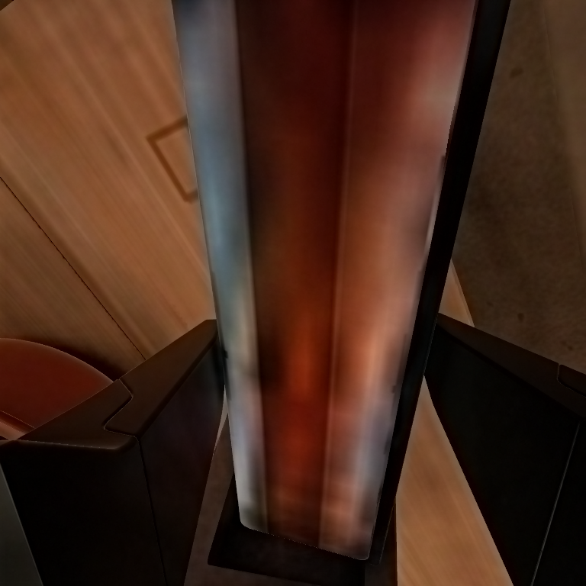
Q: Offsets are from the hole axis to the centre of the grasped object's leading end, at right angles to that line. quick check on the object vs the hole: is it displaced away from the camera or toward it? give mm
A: away from the camera, 5.8 mm
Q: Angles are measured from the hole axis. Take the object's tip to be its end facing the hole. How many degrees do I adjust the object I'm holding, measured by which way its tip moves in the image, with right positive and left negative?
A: -1.6°
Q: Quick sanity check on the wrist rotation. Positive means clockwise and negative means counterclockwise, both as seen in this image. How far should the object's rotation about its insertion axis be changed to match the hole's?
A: -6.7°
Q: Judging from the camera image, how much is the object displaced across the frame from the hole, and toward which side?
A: 8.7 mm toward the right
